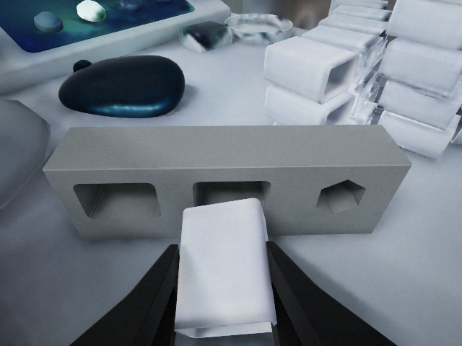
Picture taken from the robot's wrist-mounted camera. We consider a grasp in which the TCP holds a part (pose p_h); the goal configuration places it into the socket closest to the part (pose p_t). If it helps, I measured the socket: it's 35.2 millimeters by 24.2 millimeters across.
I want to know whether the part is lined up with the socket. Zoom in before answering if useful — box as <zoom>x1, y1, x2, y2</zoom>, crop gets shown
<zoom>120, 126, 340, 346</zoom>
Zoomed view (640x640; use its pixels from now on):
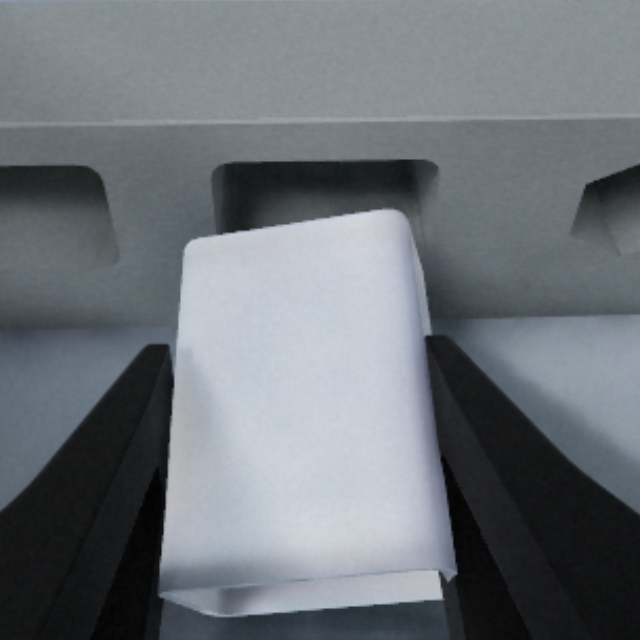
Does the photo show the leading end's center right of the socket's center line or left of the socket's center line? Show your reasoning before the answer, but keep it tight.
Leading end at (307, 256), socket at (325, 215)
Gap along the axis ≈ 8.1 mm
Pushed straight in, it lands at (306, 217)
Its miss has a component of 19.2 px left
Scale that way ≈ 6.25 px/mm
Offset = 19.2 / 6.25 = 3.1 mm
Final answer: Left
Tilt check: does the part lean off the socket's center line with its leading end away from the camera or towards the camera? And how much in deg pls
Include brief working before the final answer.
Leading end at (307, 256)
30 mm back along its center line: (314, 459)
If it were straight, that would be at (313, 442)
The difference has a component of 20.6 px away from the camera
At about 3.74 px/mm, that's 20.6 / 3.74 = 5.5 mm
Its rear end leans asin(5.5 / 30) = 11° that way, so its leading end points towards the camera
Final answer: 11° towards
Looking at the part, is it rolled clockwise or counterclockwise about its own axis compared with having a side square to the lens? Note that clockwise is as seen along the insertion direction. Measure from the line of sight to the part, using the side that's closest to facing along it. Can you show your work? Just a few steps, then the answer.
Across its leading end, its midline runs from (204, 272) to (415, 240)
Square to the camera, that would run from (198, 261) to (415, 252)
So it's rolled about 13° counterclockwise
Final answer: Counterclockwise
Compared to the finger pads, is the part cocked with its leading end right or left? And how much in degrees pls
0°
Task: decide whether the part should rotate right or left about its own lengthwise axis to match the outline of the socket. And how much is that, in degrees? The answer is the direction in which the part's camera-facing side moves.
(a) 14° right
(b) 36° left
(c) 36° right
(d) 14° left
a
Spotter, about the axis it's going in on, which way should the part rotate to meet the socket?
Clockwise
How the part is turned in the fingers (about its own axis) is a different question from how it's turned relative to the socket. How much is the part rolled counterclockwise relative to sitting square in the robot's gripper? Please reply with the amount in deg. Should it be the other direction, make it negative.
14
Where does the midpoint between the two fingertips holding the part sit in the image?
(298, 374)
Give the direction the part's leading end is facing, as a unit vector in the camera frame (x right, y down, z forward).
[-0.04, -0.80, 0.60]
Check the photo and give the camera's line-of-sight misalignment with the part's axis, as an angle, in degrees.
61
